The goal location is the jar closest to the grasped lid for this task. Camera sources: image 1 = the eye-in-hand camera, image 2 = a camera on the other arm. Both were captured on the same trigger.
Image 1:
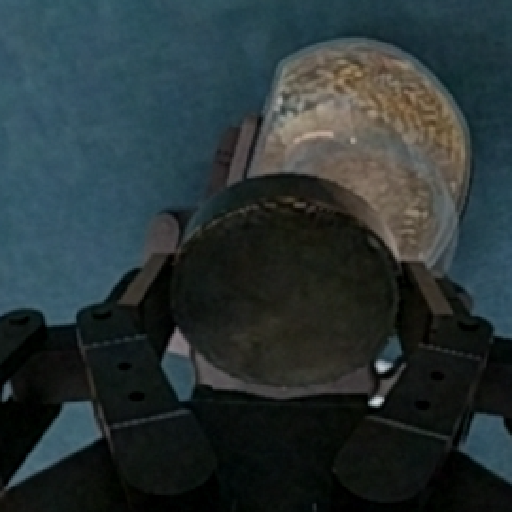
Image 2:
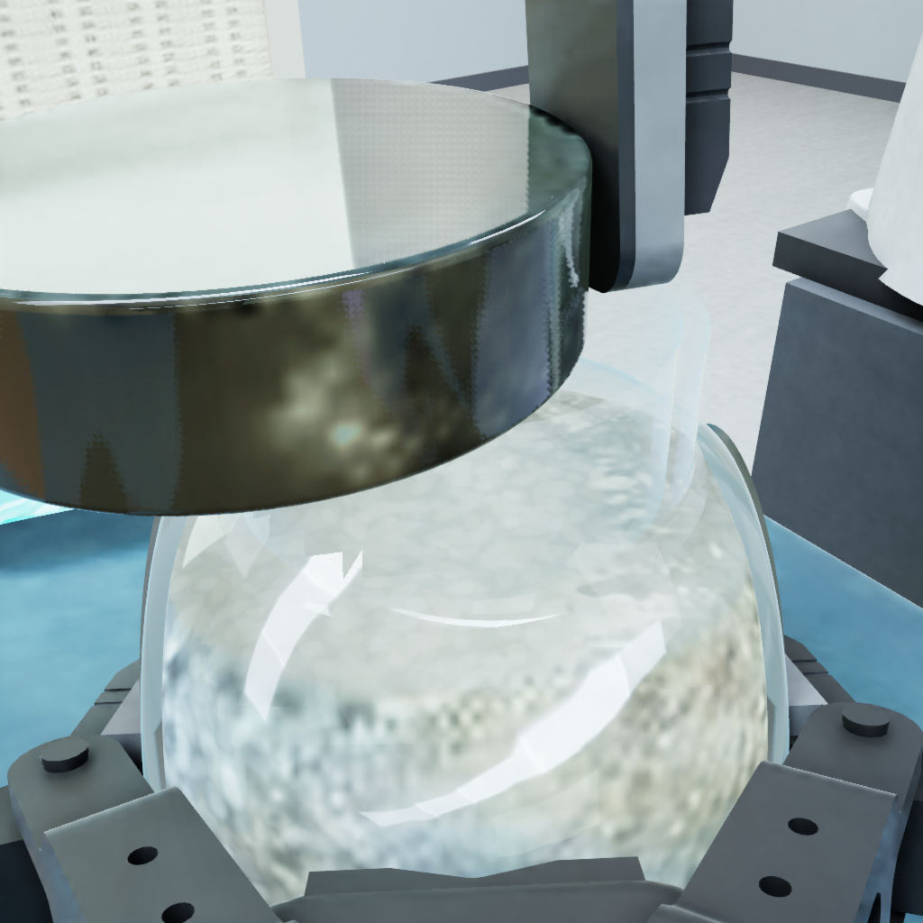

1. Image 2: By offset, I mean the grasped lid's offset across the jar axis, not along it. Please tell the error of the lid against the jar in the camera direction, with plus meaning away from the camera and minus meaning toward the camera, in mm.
-11 mm
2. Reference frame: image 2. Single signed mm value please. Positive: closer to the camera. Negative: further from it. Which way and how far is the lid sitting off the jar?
11
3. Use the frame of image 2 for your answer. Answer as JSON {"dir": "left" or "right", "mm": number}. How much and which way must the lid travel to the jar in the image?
{"dir": "right", "mm": 20}
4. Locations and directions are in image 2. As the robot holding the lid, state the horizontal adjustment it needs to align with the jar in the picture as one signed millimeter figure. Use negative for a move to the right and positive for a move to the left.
-20 mm
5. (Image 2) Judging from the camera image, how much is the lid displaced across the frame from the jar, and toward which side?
20 mm toward the left
